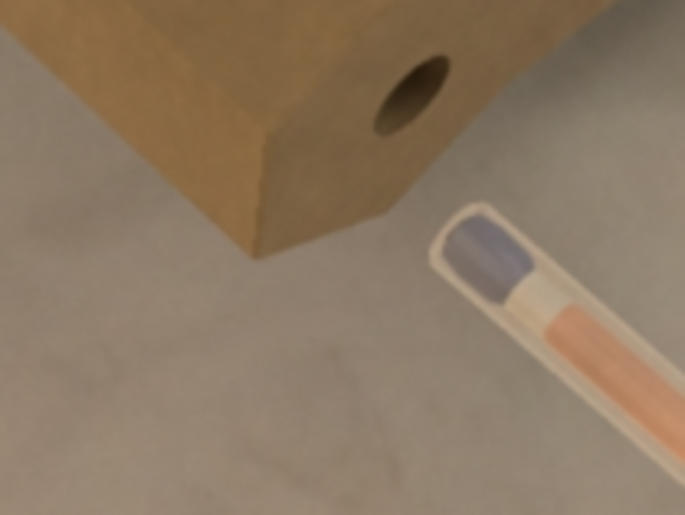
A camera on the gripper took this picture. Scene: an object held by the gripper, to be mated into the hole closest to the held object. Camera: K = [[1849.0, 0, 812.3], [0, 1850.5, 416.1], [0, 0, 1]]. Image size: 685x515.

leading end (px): [453, 229]
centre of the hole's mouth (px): [412, 96]
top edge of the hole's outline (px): [448, 57]
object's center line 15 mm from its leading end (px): [573, 333]
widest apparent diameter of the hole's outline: 106 px
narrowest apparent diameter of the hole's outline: 37 px
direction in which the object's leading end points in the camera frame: [-0.76, -0.65, 0.06]
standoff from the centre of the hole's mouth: 11.1 mm
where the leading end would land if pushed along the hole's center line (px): [368, 151]
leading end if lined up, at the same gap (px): [498, 175]

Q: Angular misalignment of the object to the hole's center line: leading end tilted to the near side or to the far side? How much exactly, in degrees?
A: near side, 0.7°

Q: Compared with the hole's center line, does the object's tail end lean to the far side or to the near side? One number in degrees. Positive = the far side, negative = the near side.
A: 0.7
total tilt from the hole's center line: 1.8°
